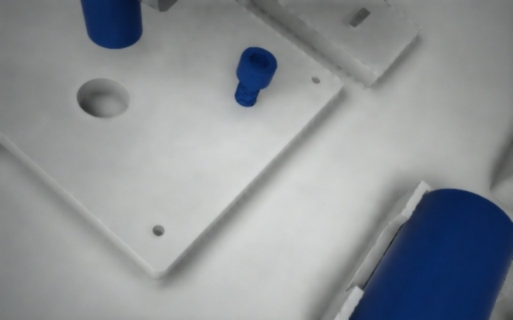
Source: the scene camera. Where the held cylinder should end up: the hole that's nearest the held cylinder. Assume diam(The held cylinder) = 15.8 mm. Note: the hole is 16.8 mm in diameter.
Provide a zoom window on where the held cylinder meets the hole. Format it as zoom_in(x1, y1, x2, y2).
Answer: zoom_in(0, 0, 180, 180)
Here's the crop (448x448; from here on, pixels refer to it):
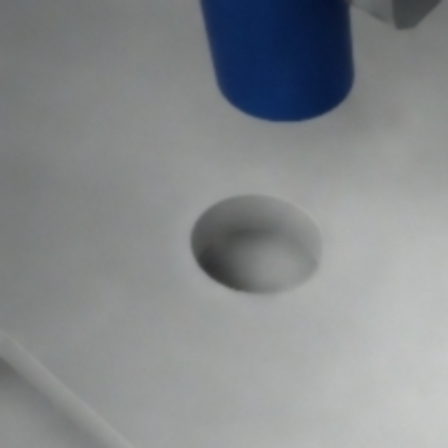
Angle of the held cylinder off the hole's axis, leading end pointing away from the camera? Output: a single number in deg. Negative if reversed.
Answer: 0
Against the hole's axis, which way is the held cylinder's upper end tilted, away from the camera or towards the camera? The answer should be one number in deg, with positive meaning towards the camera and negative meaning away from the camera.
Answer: 0
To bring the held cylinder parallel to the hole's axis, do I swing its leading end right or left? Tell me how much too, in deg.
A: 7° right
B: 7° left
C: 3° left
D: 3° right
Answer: B
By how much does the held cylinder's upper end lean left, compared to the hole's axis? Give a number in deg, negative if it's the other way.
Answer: 7
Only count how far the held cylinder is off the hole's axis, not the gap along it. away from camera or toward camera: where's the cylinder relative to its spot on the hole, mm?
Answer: away from camera, 5 mm
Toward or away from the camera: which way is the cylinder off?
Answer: Away from the camera
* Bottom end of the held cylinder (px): (286, 76)
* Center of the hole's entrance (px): (258, 241)
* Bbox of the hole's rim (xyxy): [191, 194, 322, 292]
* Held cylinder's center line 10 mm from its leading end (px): (276, 8)
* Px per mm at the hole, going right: 7.9
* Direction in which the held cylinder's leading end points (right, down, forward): [-0.15, 0.51, 0.84]
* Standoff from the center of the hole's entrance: 26 mm
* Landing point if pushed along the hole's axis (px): (283, 215)
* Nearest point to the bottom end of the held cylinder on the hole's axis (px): (257, 103)
